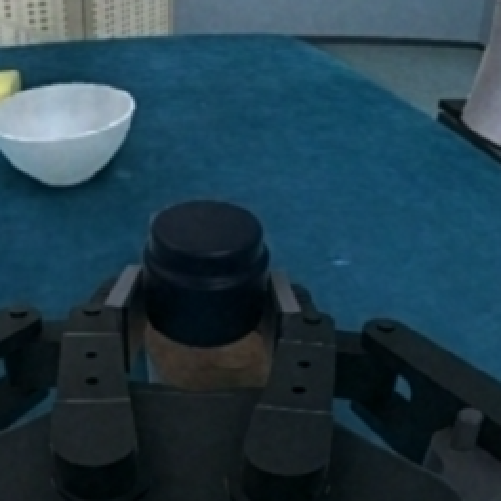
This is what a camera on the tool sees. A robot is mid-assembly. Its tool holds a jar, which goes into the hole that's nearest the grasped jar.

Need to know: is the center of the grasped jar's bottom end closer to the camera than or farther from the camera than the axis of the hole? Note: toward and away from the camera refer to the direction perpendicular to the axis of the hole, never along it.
Closer
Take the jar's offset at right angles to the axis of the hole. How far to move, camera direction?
20.6 mm away from the camera.
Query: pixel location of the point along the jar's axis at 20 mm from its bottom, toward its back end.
(205, 262)
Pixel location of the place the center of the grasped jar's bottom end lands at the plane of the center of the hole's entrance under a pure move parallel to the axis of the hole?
(202, 365)
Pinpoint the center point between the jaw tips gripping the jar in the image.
(204, 300)
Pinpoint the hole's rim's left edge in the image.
(183, 326)
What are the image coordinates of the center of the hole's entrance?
(232, 329)
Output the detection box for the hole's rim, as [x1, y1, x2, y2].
[183, 295, 280, 367]
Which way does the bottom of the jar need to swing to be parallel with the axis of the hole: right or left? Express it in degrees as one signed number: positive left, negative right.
0
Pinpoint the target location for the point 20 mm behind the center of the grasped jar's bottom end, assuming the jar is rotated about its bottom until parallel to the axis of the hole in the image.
(205, 267)
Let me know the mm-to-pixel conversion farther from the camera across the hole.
1.8
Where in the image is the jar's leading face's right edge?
(261, 313)
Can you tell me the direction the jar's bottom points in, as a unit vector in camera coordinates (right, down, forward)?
[-0.03, 0.94, 0.33]
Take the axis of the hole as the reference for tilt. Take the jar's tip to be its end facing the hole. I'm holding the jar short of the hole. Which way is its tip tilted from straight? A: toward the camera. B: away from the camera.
A
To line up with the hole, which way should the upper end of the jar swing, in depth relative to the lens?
Toward the lens
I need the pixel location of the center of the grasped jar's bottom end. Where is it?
(203, 310)
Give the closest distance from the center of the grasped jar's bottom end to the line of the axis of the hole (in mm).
23.4
